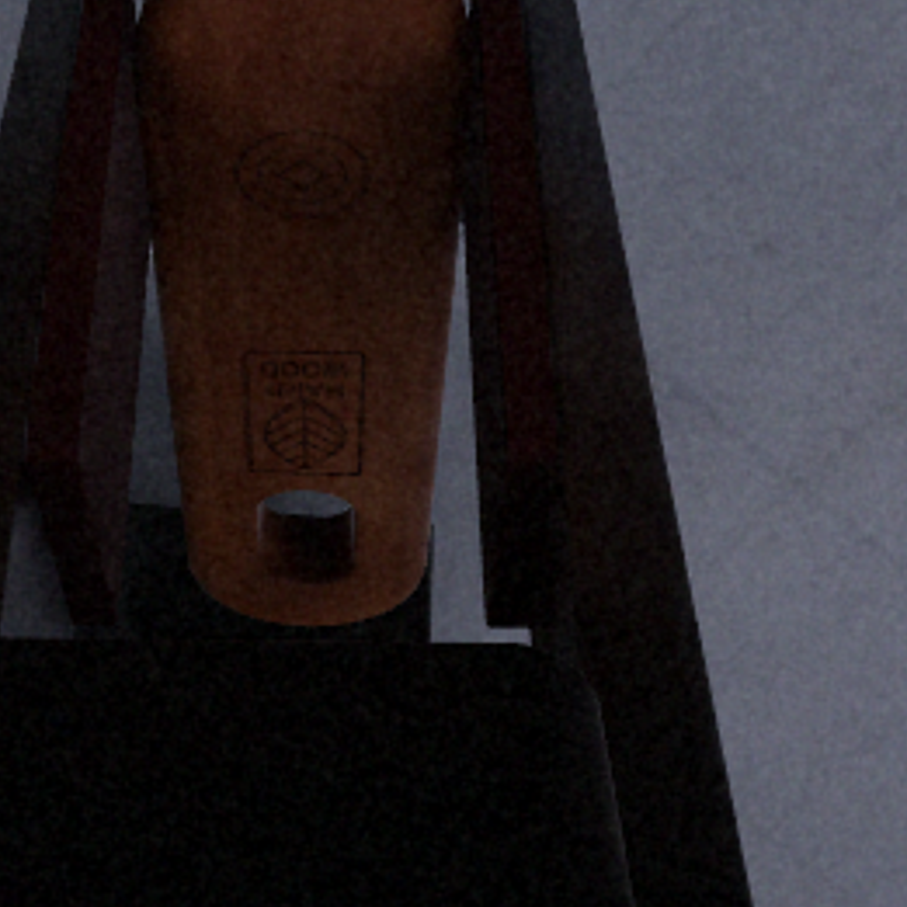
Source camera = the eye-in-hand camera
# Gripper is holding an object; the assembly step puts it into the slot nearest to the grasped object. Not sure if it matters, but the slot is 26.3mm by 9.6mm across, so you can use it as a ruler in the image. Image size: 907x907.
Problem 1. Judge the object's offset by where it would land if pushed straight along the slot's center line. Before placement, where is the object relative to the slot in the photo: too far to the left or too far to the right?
It's too far to the right.
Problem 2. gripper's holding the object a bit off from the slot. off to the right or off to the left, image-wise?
to the right
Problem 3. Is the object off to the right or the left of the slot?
It's off to the right.
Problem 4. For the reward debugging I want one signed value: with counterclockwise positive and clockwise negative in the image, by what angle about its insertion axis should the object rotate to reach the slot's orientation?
-3°
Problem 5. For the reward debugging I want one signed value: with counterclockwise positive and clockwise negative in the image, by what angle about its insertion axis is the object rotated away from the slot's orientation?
3°
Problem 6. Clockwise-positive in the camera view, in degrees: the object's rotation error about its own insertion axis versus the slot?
-3°
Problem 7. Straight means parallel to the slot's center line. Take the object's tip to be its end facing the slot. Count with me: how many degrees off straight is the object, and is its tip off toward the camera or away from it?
4 degrees, toward the camera.
